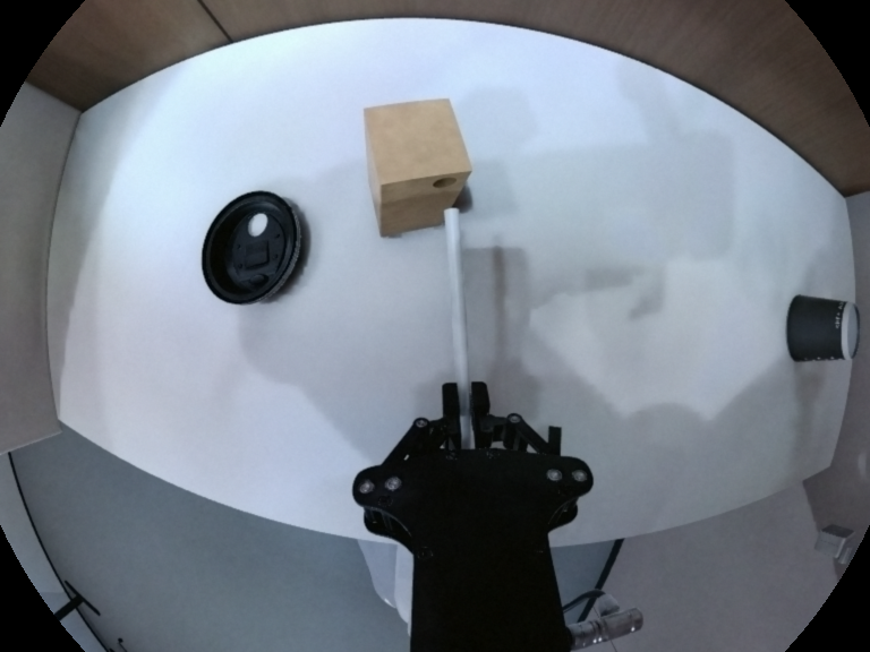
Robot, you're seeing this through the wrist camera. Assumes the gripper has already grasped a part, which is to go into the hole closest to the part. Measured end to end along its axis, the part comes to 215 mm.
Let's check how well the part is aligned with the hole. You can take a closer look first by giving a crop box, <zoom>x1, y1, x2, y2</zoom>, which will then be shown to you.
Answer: <zoom>390, 150, 510, 270</zoom>
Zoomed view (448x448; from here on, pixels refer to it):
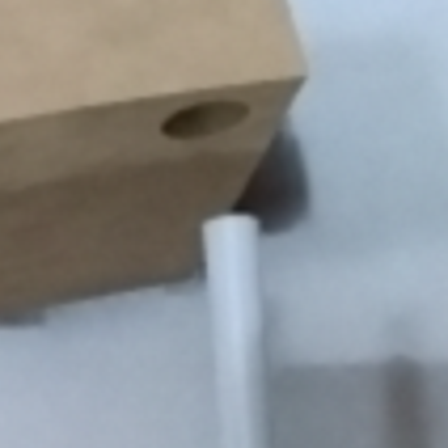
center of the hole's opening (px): (205, 119)
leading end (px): (231, 223)
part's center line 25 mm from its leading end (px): (242, 401)
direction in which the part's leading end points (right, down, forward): [-0.06, -0.99, -0.10]
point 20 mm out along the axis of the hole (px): (241, 254)

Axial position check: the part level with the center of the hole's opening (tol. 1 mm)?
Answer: no
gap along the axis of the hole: 13 mm
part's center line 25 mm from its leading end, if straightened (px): (276, 394)
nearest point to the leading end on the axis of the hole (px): (229, 208)

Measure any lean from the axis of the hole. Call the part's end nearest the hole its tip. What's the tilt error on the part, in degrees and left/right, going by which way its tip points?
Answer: 10.7° right

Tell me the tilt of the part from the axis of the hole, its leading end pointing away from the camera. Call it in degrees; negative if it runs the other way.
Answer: -3.3

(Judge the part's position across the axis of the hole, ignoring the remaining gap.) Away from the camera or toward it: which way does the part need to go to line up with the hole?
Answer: toward

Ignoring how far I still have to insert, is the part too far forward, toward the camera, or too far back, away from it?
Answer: It's too far back.
